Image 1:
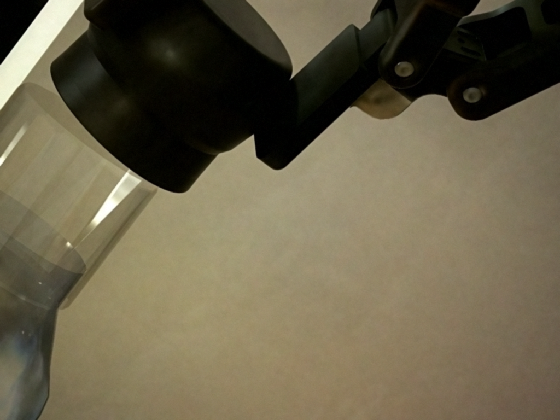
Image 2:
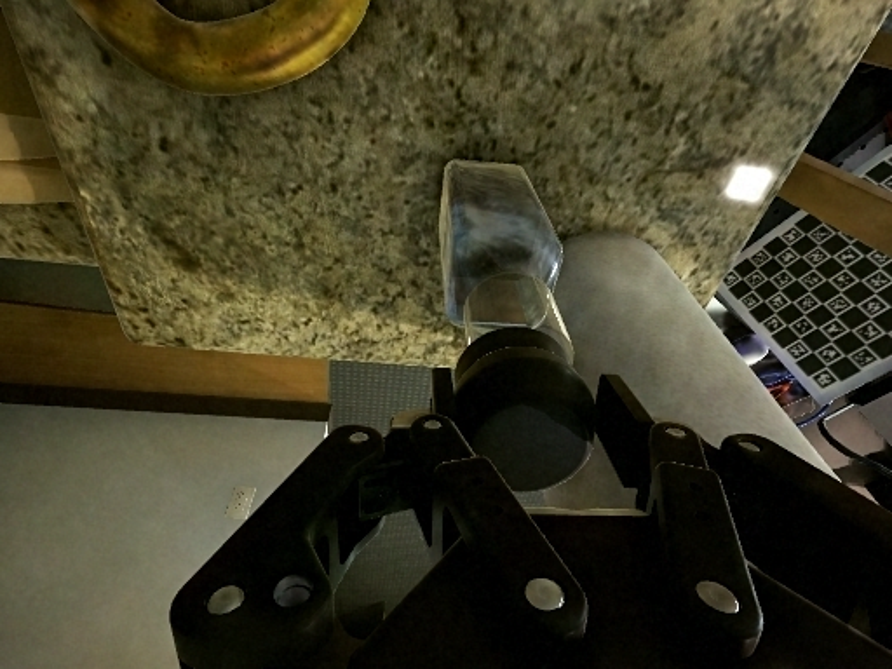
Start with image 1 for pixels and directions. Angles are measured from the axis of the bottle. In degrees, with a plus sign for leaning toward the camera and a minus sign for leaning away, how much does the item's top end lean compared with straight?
+8°

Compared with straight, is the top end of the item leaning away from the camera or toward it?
Toward

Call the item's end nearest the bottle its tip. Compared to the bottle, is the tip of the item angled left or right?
Left.

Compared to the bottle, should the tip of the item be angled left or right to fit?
Right.

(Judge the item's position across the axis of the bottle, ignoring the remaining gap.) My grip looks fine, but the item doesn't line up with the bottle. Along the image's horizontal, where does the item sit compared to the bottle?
To the right of it.

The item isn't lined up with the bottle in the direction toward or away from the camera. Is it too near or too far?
Too far

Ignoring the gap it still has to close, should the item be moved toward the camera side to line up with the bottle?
Yes
